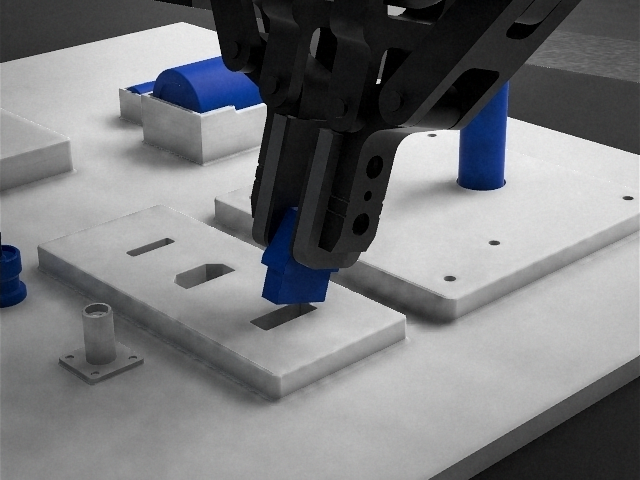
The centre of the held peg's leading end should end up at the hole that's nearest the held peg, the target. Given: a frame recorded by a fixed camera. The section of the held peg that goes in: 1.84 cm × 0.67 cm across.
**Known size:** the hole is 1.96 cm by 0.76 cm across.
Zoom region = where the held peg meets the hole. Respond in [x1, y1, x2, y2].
[210, 230, 380, 400]
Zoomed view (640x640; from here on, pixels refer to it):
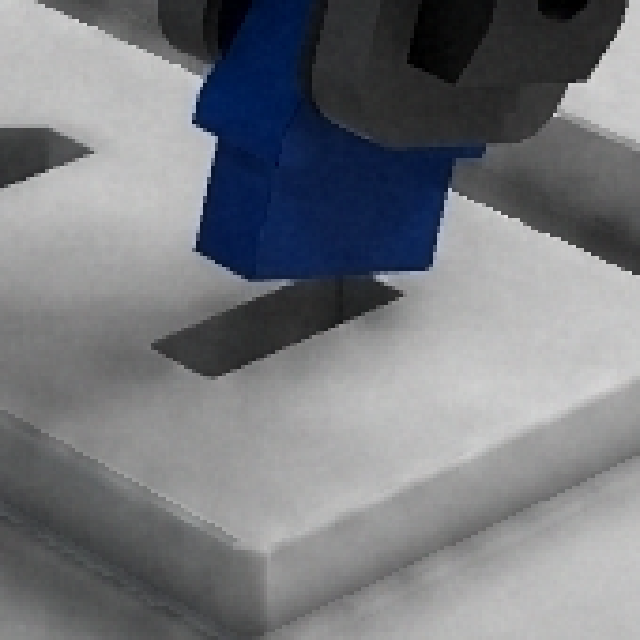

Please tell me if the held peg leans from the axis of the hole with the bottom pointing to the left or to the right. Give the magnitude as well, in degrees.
Left, 12.9 degrees

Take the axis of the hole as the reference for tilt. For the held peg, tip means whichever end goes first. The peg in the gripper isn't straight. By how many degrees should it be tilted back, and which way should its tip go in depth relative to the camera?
10.2°, tip away from the camera

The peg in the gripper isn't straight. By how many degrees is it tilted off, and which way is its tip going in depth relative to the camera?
10.2°, tip toward the camera

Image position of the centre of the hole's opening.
[277, 318]

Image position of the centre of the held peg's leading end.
[313, 260]

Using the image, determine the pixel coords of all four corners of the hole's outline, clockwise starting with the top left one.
[144, 344], [340, 261], [407, 293], [211, 378]

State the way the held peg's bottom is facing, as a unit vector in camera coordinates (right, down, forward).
[-0.21, 0.95, 0.23]

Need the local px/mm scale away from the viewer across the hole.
6.1

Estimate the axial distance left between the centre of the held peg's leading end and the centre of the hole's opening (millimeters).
4.6 mm

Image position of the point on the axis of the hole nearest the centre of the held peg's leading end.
[275, 263]

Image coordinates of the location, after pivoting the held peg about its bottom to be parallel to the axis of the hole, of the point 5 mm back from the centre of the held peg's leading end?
[312, 200]

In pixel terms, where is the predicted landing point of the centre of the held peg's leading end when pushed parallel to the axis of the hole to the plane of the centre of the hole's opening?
[314, 315]
